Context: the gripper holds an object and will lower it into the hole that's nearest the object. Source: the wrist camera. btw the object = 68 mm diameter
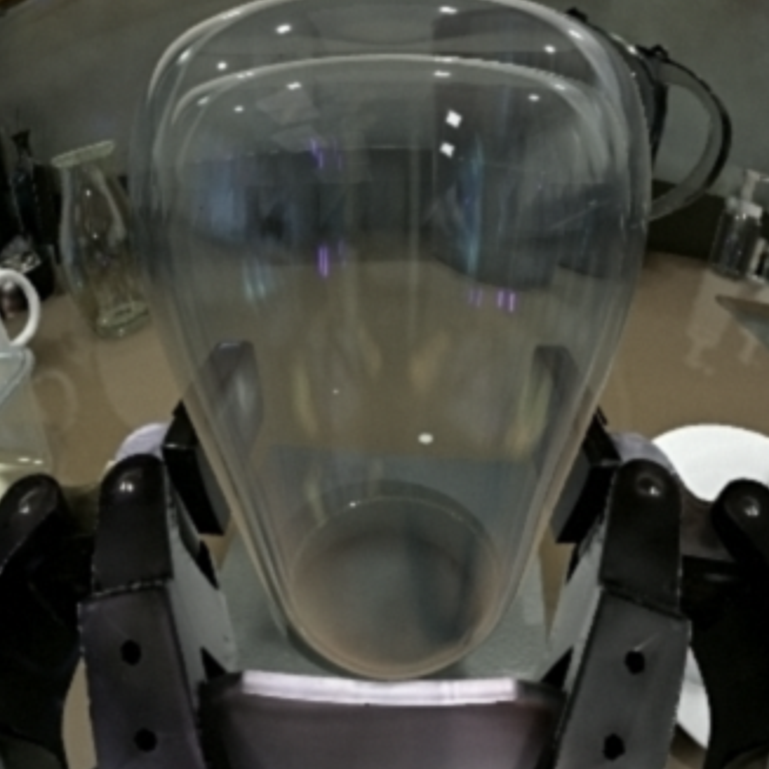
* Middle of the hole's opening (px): (383, 568)
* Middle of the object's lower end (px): (393, 578)
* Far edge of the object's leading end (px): (392, 495)
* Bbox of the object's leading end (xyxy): [287, 495, 500, 681]
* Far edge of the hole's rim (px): (383, 479)
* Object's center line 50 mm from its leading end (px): (392, 465)
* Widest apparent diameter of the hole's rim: 237 px
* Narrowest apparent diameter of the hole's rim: 202 px
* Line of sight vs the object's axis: 27°
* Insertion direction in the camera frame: [-0.01, 0.78, 0.62]
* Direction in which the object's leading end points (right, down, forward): [0.00, 0.78, 0.63]
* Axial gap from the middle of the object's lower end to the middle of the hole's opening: 2 mm
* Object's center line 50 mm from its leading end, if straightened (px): (395, 464)
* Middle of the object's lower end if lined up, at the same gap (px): (383, 565)
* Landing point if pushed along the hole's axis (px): (393, 582)
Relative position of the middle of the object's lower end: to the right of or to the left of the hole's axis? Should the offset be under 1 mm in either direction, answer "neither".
Right
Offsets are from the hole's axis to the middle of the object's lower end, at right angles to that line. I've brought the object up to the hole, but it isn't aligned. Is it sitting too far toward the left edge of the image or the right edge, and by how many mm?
The right edge, 3 mm
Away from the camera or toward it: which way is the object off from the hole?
toward
